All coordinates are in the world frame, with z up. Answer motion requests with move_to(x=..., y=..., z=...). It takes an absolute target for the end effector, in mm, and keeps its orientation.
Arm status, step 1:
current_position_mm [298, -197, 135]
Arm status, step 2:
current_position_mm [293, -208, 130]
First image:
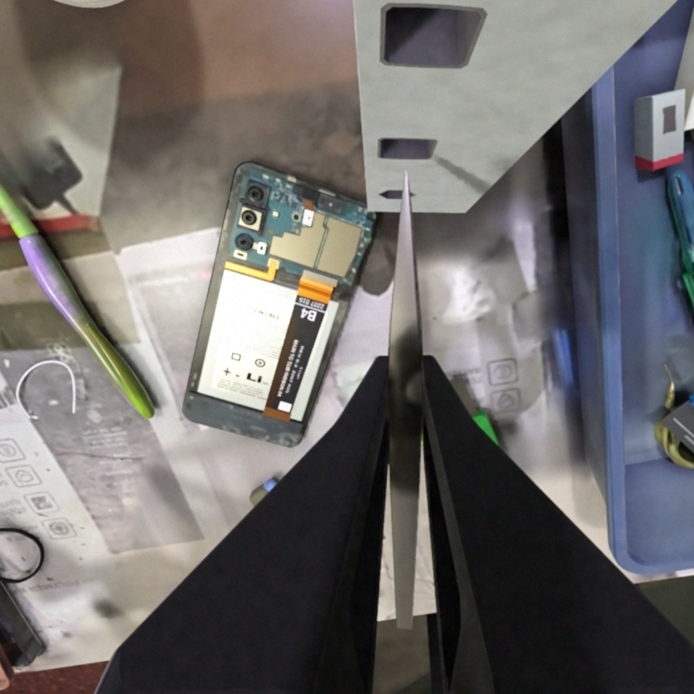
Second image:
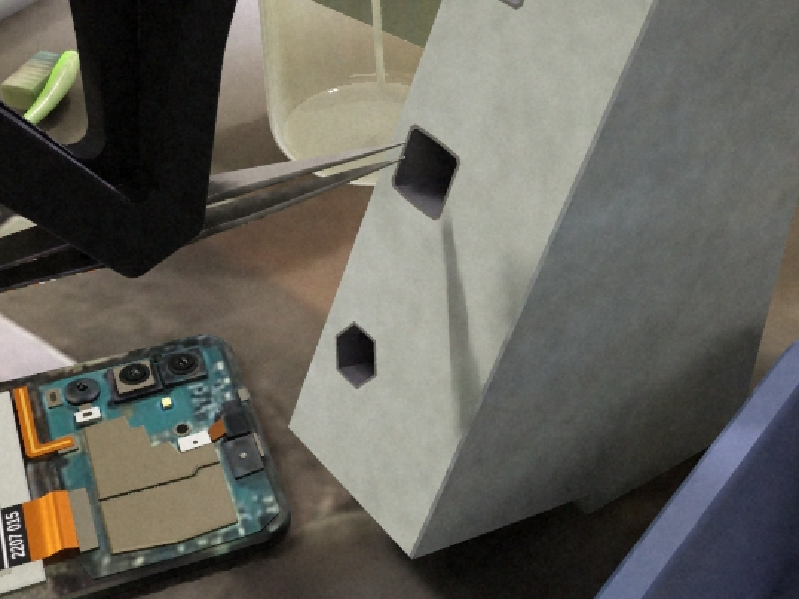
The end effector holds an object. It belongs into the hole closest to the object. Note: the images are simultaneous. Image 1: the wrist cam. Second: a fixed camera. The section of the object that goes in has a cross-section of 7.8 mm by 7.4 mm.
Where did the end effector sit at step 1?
[298, -197, 135]
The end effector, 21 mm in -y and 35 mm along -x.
move_to(x=258, y=-229, z=130)
